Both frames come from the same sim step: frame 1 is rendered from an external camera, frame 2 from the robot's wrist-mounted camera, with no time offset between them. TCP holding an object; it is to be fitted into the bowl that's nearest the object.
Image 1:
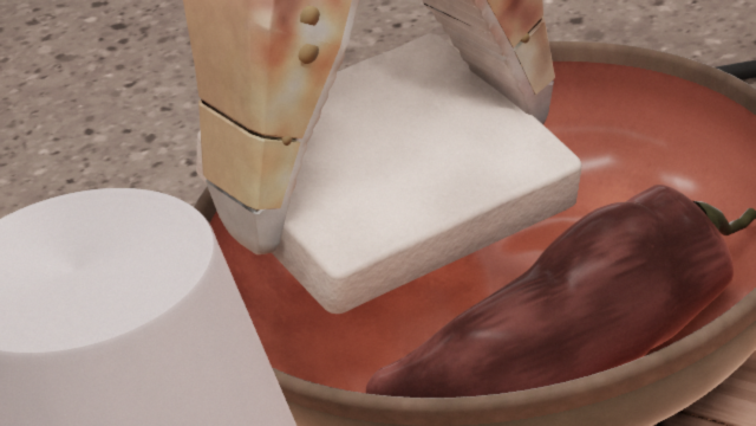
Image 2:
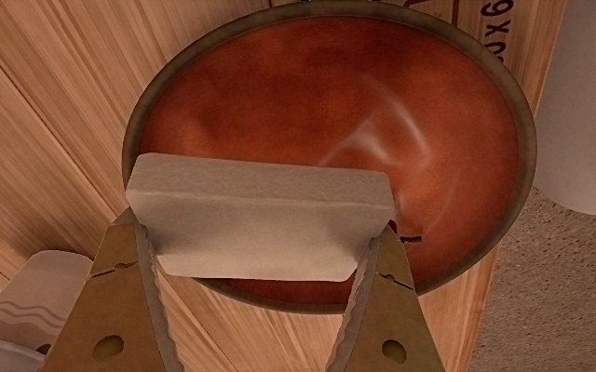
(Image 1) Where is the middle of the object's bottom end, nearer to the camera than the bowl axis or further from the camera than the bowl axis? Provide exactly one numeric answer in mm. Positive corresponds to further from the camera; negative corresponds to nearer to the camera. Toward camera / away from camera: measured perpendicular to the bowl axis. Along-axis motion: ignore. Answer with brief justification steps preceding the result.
Image 1: leading end at (386, 189), bowl at (491, 204)
Image 2: leading end at (265, 212), bowl at (323, 214)
Let g be the gap along the axis, d the offset away from image 1's camera, and s the offset to the right in image 1
s ≈ -32.1 mm
In image 1 it looks 9.6 mm out along the axis: 0.84 g + 0.54 d + 0.01 s = 9.6
In image 2 it looks -2.4 mm out along the axis: 0.7 g - 0.51 d + 0.5 s = -2.4
Solving: g = 15.4 mm, d = -5.6 mm
Final answer: -5.6
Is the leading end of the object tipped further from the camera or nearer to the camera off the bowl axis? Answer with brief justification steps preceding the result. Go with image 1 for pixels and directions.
If it were straight, the object would be seen about 58° from end-on
It's seen about 48° from end-on
Its tail end leans 58 - 48 = 10° nearer to the camera, so its leading end points further from the camera
Final answer: further
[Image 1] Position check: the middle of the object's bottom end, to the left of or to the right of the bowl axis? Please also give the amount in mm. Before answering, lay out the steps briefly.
Leading end at (386, 189), bowl at (491, 204)
Gap along the axis ≈ 15.5 mm
Pushed straight in, it lands at (393, 230)
Its miss has a component of 100.9 px to the left
Scale that way ≈ 3.14 px/mm
Offset = 100.9 / 3.14 = 32.1 mm
Final answer: 32.1 mm left
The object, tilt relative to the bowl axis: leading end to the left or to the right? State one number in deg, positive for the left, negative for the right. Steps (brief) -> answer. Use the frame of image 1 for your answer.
Leading end at (386, 189)
10 mm back along its center line: (388, 166)
If it were straight, that would be at (381, 163)
The difference has a component of 6.4 px to the right
At about 3.2 px/mm, that's 6.4 / 3.2 = 2.0 mm
Its tail end leans asin(2.0 / 10) = 12° that way, so its leading end points to the left
Final answer: +12
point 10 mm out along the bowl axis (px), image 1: (487, 178)
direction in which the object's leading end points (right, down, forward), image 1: [-0.06, 0.73, 0.68]
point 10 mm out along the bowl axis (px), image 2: (323, 228)
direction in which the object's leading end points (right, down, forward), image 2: [-0.02, -0.82, 0.58]
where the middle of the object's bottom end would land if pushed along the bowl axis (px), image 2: (268, 191)
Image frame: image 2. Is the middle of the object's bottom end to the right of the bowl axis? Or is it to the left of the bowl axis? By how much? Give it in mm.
28.9 mm left
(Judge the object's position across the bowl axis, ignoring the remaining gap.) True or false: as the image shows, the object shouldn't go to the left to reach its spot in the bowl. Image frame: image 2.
True
